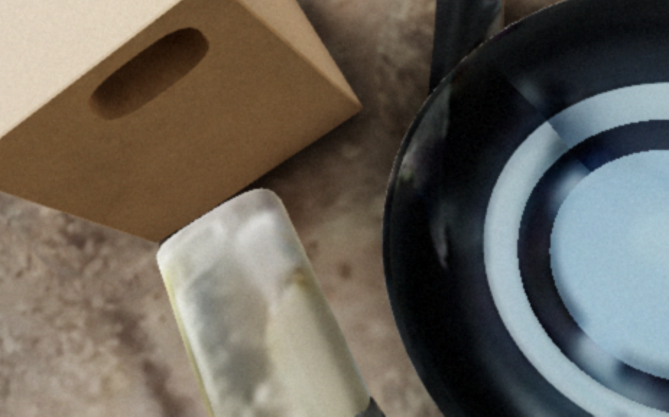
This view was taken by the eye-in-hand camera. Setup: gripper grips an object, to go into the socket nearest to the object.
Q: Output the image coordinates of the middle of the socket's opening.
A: [148, 75]
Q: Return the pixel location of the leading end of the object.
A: [215, 224]
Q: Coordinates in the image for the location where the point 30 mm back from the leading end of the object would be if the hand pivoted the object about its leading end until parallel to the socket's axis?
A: [291, 393]
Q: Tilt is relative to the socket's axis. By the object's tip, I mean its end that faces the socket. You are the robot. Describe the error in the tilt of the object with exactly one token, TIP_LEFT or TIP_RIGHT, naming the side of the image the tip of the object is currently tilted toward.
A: TIP_RIGHT
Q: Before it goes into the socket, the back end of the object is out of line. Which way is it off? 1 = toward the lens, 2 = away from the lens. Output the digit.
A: 1
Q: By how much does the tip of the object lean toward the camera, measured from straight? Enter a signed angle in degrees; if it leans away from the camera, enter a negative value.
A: -6°
